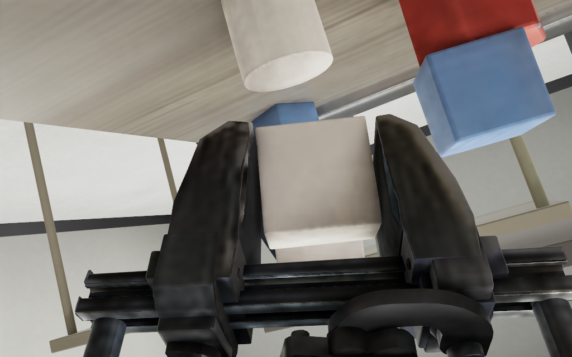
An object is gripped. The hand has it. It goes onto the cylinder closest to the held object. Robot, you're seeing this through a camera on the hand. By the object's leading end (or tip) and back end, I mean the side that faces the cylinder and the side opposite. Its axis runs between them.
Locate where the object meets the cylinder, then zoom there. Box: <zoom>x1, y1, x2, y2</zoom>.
<zoom>160, 30, 440, 310</zoom>
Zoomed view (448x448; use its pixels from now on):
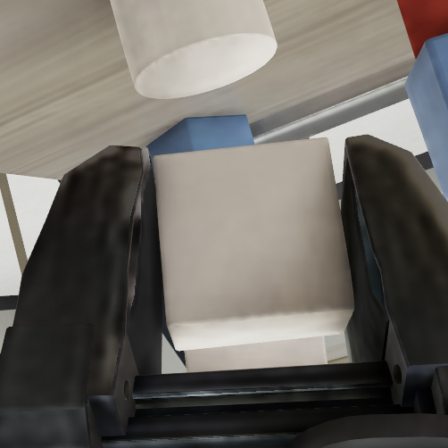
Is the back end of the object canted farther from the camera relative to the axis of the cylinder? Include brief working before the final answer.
If it were straight, the object would be seen about 81° from end-on
It's seen about 67° from end-on
Its back end leans 81 - 67 = 14° closer to the camera, so its leading end points farther from the camera
Answer: no
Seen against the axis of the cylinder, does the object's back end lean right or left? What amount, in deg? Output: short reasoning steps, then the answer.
Leading end at (241, 219)
20 mm back along its center line: (253, 316)
If it were straight, that would be at (270, 316)
The difference has a component of 15.8 px left
At about 5.23 px/mm, that's 15.8 / 5.23 = 3.0 mm
Its back end leans asin(3.0 / 20) = 9° that way, so its leading end points right
Answer: 9° left
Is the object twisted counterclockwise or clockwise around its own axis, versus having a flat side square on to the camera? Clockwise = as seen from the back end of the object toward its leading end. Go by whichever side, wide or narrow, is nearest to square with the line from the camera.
clockwise
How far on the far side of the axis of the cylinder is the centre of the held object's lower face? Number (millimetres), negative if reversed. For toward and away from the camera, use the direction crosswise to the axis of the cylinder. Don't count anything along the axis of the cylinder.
0.3
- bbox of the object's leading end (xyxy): [151, 135, 329, 276]
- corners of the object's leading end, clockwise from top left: (151, 155), (329, 135), (303, 263), (180, 276)
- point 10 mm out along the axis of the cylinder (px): (220, 115)
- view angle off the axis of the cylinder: 70°
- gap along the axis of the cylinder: 31.4 mm
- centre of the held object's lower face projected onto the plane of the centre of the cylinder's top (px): (198, 73)
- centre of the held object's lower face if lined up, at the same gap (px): (250, 216)
